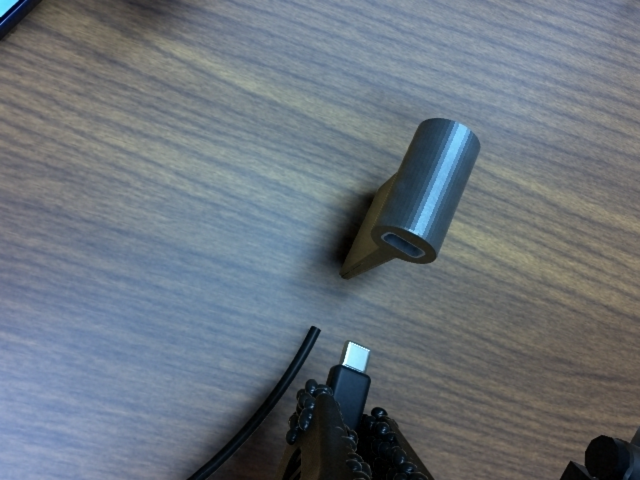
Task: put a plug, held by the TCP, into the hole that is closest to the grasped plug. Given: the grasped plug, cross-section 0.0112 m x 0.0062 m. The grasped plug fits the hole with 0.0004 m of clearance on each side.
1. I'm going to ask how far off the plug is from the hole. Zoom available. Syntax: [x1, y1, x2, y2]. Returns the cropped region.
[240, 100, 560, 420]
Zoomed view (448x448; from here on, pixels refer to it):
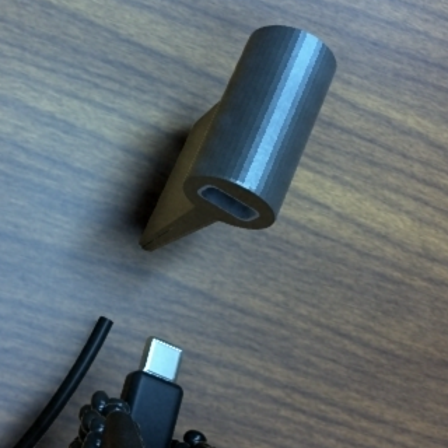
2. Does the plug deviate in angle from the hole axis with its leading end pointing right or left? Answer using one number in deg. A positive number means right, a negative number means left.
-8
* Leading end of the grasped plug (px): (166, 341)
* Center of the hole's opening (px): (228, 203)
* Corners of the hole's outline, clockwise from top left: (197, 193), (211, 185), (259, 213), (243, 220)
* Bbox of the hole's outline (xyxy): [197, 185, 259, 220]
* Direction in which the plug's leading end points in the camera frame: [0.28, -0.86, 0.42]
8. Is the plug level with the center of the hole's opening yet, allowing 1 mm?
No
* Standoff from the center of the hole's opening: 33.7 mm
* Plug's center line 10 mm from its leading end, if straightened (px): (146, 388)
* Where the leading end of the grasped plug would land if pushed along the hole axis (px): (227, 199)
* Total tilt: 8°
